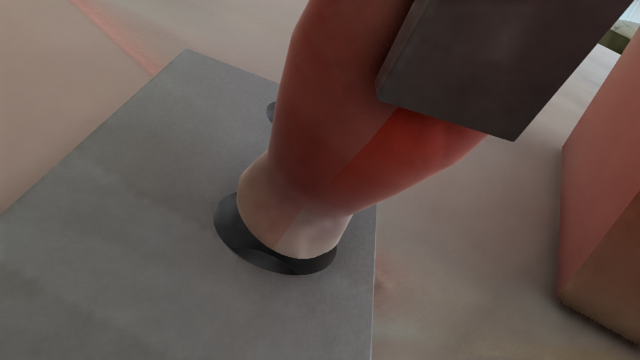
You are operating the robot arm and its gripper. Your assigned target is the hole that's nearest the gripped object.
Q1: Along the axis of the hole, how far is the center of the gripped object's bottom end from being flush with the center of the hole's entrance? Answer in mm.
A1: 7.4 mm

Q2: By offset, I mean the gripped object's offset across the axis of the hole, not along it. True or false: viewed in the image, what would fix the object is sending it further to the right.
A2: False

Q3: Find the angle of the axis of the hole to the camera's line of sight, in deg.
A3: 54.8

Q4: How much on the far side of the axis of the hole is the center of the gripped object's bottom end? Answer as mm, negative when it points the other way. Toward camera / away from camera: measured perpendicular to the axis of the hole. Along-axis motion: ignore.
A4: -3.0

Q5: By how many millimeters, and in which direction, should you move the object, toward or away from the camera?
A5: 3.0 mm away from the camera

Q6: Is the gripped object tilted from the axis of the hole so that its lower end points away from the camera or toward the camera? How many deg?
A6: 7.8° away

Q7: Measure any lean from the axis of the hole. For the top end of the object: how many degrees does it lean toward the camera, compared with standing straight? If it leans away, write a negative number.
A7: +7.8°

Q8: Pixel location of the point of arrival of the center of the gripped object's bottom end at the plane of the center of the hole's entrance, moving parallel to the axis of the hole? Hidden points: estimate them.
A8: (276, 236)

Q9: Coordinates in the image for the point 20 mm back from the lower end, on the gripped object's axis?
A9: (329, 158)

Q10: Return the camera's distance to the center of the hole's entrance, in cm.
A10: 14.5 cm

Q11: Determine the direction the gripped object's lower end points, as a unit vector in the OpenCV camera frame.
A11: [-0.50, 0.64, 0.58]

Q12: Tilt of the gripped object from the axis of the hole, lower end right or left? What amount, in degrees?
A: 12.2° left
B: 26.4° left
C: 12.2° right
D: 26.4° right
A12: A

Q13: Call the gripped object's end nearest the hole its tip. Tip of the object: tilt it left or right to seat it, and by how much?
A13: Right by 12.2°

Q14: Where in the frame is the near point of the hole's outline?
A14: (261, 268)

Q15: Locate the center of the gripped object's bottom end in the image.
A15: (286, 213)
